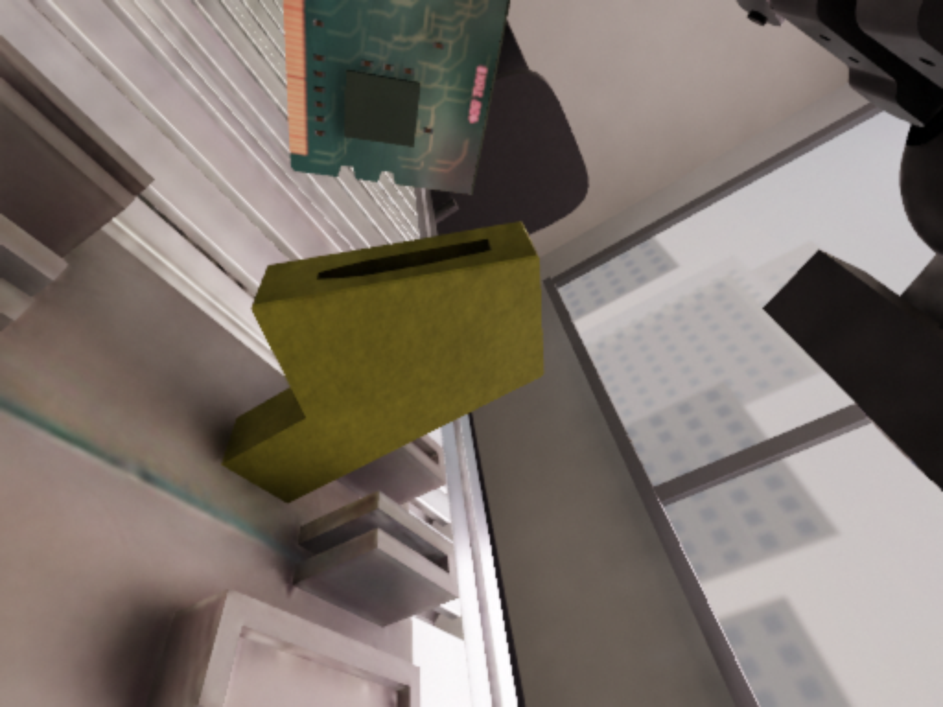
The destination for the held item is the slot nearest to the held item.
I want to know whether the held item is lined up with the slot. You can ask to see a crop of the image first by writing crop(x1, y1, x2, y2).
crop(280, 0, 650, 370)
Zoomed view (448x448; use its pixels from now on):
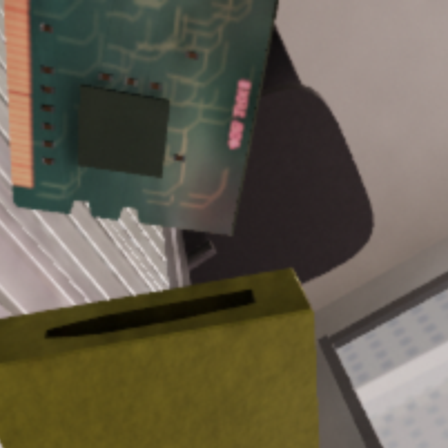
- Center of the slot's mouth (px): (150, 315)
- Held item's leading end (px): (127, 220)
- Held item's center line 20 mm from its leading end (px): (139, 58)
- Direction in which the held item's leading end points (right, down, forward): [-0.18, 0.76, 0.62]
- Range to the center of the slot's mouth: 9.6 cm
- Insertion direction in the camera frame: [0.12, 0.76, 0.64]
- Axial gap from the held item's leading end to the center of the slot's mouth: 15.1 mm
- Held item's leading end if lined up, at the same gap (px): (128, 222)
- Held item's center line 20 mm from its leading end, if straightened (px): (88, 57)

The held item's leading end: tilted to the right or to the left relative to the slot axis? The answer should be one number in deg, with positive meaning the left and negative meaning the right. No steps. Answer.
+18

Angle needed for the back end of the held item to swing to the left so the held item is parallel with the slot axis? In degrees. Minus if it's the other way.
+18

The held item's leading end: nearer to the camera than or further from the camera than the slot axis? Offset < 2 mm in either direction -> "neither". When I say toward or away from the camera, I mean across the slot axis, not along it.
neither
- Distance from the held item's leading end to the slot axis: 0.7 mm
